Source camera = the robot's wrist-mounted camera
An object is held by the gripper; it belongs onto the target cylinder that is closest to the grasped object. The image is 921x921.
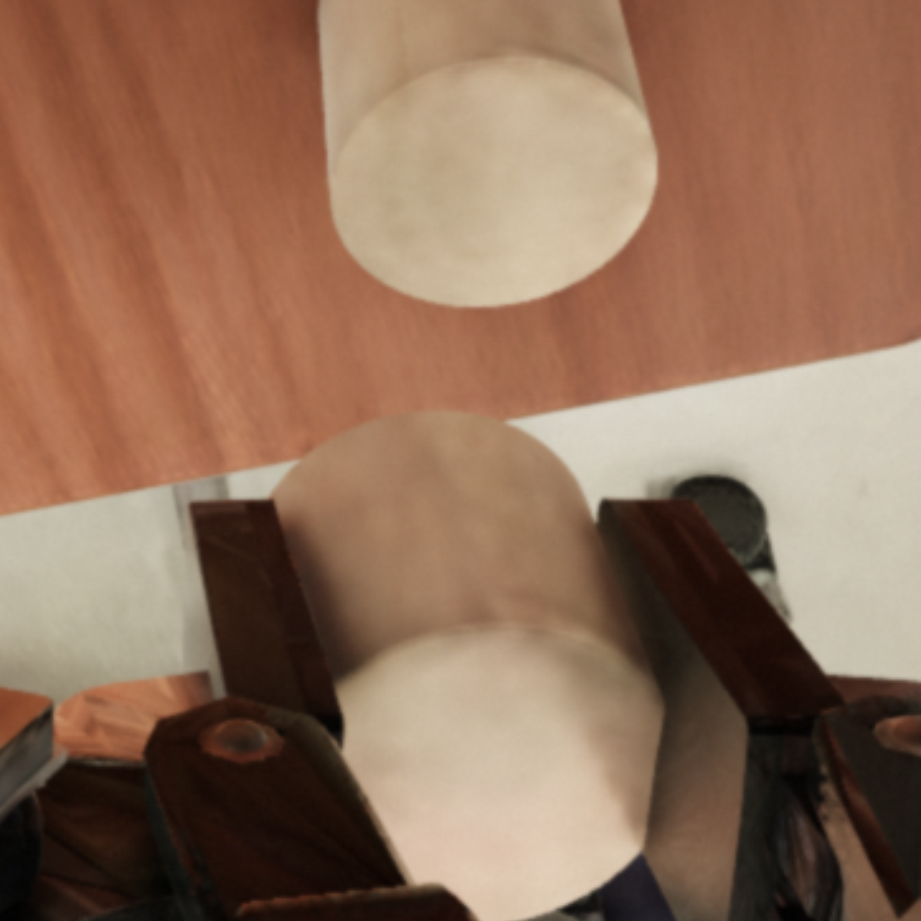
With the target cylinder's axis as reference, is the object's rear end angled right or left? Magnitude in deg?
right, 6 degrees
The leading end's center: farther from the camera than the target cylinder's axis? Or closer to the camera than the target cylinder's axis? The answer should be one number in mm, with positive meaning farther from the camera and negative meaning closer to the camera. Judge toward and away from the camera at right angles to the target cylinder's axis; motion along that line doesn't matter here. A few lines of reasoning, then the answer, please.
Leading end at [418, 552], target cylinder at [492, 191]
Gap along the axis ≈ 29.3 mm
Pushed straight on, it lands at [392, 321]
Its miss has a component of 114.2 px farther from the camera
Scale that way ≈ 8.15 px/mm
Offset = 114.2 / 8.15 = 14.0 mm
Answer: 14.0
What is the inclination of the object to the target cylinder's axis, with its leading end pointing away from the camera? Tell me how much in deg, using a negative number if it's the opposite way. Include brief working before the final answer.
If it were straight, the object would be seen about 49° from end-on
It's seen about 36° from end-on
Its rear end leans 49 - 36 = 13° closer to the camera, so its leading end points farther from the camera
Answer: 13
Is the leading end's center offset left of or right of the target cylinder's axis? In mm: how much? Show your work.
Leading end at [418, 552], target cylinder at [492, 191]
Gap along the axis ≈ 29.3 mm
Pushed straight on, it lands at [392, 321]
Its miss has a component of 117.0 px left
Scale that way ≈ 11.07 px/mm
Offset = 117.0 / 11.07 = 10.6 mm
Answer: left, 10.6 mm
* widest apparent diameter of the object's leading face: 347 px
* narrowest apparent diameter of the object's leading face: 274 px
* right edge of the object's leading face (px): [590, 522]
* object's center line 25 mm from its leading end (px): [474, 747]
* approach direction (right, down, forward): [0.07, -0.68, 0.73]
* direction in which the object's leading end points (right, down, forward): [0.01, -0.48, 0.87]
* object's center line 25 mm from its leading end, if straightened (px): [446, 801]
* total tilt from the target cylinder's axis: 14 degrees
